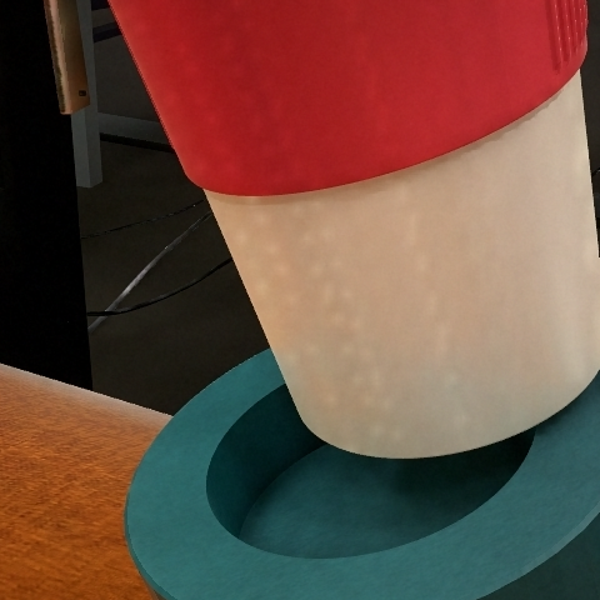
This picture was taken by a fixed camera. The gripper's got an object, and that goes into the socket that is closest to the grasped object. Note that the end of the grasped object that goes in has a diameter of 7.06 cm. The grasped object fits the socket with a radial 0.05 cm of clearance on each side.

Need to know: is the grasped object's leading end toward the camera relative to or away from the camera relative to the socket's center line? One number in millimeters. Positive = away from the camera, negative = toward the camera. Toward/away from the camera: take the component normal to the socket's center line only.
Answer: 15.9
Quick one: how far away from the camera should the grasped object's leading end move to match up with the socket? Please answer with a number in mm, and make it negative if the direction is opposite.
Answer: -15.9
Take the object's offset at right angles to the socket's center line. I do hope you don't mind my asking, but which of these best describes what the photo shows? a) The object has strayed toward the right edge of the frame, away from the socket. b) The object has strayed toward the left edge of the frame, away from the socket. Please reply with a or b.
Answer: a
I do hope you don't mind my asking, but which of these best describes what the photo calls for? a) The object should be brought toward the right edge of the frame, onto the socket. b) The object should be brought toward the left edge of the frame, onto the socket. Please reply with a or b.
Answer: b
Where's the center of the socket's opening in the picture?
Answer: (364, 441)
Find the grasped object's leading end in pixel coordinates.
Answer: (446, 364)
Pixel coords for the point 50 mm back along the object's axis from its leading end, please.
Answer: (391, 158)
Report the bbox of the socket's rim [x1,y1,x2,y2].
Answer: [207, 346, 536, 558]
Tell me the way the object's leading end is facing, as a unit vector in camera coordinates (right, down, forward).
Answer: [0.32, 0.81, 0.50]
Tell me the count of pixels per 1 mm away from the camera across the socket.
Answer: 2.7
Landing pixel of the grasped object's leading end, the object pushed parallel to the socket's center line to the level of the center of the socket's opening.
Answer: (448, 374)
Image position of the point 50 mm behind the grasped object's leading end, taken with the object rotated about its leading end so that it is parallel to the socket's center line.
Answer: (390, 159)
